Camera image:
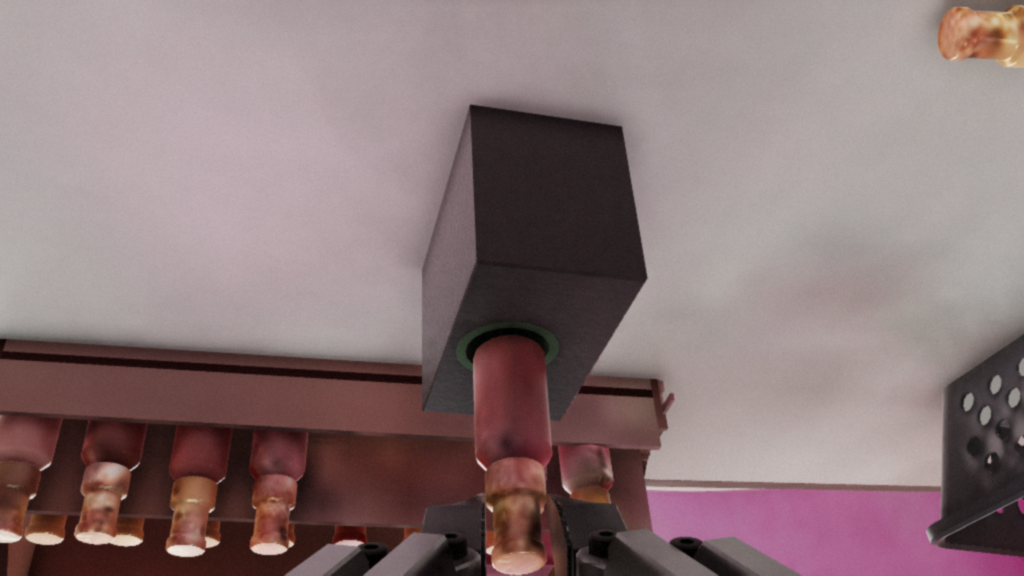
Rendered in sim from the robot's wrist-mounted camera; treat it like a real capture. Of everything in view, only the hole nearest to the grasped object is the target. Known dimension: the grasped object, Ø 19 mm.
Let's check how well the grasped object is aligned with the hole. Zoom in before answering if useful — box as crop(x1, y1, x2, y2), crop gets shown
crop(300, 226, 650, 576)
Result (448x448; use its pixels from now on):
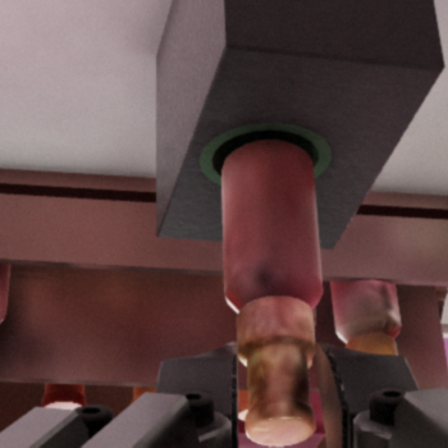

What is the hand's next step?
Swing the grasped object's rear end 3° away from the camera, pivoting on its leading end. Move the grasped object 1.7 mm away from the camera. Then guide it straight in.

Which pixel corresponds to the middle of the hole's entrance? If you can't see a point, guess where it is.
(265, 159)

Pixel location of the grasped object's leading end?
(267, 162)

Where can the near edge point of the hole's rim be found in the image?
(263, 130)

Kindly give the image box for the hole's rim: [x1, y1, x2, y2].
[212, 130, 318, 186]

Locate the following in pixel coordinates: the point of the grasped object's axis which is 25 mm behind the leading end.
(273, 269)

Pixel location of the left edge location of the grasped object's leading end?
(222, 165)

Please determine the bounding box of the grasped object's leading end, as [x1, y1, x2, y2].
[222, 135, 312, 187]

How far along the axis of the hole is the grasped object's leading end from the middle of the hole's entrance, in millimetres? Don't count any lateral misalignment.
1.8 mm

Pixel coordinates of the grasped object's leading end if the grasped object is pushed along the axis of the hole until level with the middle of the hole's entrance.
(266, 155)

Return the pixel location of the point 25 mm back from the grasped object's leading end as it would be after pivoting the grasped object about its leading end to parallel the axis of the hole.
(274, 272)
